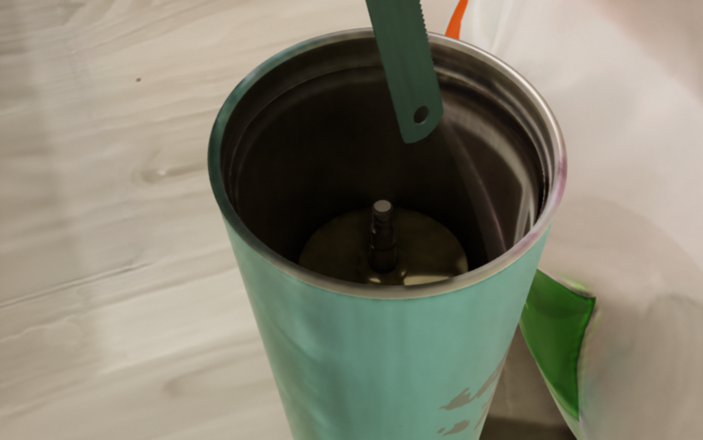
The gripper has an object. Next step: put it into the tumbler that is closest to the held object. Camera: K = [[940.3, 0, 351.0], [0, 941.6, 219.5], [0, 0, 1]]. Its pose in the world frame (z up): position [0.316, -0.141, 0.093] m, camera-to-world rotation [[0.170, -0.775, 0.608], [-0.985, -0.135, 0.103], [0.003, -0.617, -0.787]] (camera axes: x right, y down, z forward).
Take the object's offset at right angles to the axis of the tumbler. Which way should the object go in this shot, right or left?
It should go left.
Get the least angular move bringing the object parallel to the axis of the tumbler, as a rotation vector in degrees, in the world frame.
[13, 0, 0]
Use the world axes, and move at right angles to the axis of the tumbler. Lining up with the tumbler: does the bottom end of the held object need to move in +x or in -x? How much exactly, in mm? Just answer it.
+x, 0.8 mm
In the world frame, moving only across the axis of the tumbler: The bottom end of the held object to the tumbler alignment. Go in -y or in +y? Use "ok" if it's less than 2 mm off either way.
+y
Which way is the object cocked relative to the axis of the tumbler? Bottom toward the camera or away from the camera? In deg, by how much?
Toward, 1 degree
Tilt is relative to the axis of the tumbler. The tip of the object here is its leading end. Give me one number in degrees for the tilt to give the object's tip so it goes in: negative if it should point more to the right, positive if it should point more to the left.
+13°
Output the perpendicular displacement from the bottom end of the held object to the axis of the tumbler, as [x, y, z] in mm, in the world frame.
[0.8, 9.2, 0.0]
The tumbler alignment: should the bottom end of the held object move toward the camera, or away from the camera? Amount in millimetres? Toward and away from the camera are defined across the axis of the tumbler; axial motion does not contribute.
Away, 1.6 mm
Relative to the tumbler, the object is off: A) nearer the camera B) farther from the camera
A
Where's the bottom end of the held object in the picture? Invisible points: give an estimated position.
[423, 137]
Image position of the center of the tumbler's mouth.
[387, 143]
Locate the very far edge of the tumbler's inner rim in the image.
[396, 31]
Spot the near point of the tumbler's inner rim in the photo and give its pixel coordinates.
[375, 284]
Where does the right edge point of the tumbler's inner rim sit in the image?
[558, 155]
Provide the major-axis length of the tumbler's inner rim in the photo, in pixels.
341 px
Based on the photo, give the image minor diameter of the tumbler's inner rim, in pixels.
252 px
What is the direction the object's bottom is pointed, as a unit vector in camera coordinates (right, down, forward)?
[0.23, 0.64, 0.74]
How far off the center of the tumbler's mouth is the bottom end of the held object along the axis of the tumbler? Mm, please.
4.9 mm
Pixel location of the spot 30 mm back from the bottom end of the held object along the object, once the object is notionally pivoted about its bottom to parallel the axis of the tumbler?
[431, 47]
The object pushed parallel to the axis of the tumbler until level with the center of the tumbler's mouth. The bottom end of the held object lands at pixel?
[422, 150]
